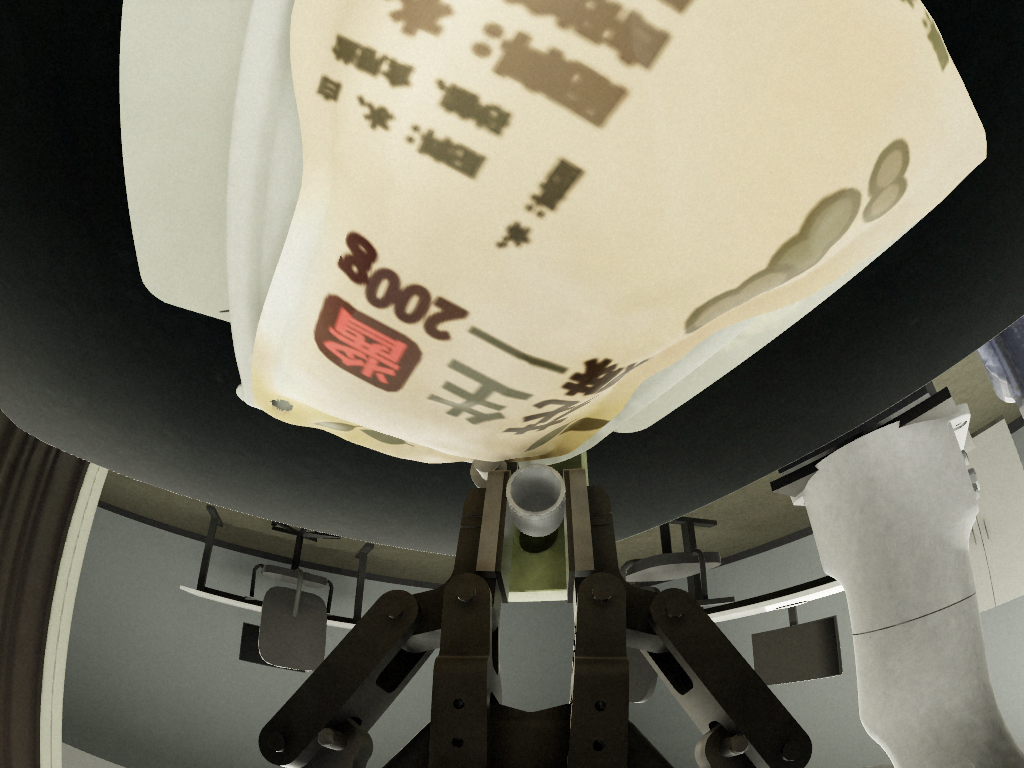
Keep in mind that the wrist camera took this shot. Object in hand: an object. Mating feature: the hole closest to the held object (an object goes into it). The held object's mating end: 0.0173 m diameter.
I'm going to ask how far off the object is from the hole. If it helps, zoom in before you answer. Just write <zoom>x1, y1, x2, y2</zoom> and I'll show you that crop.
<zoom>480, 460, 640, 620</zoom>
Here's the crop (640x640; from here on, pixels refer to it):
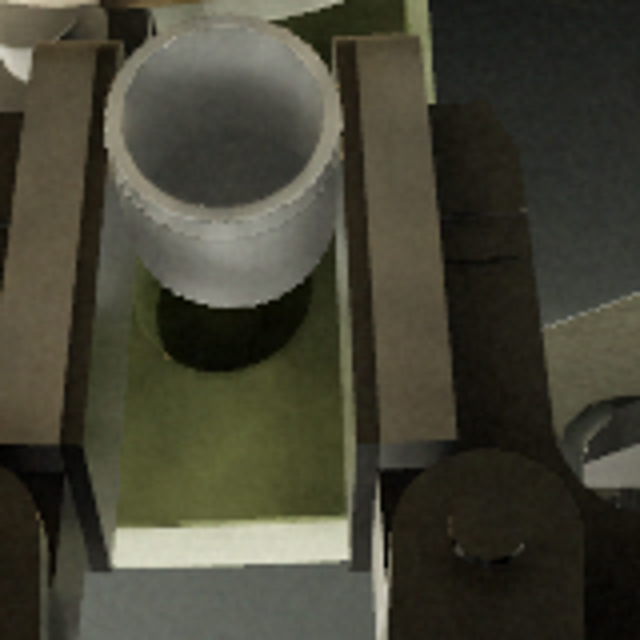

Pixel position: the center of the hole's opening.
(221, 283)

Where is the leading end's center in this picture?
(232, 217)

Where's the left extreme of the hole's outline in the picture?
(131, 289)

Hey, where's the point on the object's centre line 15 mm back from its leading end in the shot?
(224, 138)

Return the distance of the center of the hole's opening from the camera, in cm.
18.1 cm

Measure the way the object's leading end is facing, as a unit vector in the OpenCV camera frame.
[0.09, 0.64, 0.76]

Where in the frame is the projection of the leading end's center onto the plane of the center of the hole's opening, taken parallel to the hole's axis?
(288, 305)

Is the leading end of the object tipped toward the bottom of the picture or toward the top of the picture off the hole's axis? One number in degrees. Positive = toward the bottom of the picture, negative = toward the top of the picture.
6

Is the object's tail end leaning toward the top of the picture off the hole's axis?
yes

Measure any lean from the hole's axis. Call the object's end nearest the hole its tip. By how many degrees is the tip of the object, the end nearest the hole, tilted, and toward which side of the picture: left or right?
8° to the left

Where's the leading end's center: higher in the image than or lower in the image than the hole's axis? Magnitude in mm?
lower, 2.8 mm

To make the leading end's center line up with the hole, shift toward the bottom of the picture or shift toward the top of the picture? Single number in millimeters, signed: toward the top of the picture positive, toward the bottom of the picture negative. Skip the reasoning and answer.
2.8
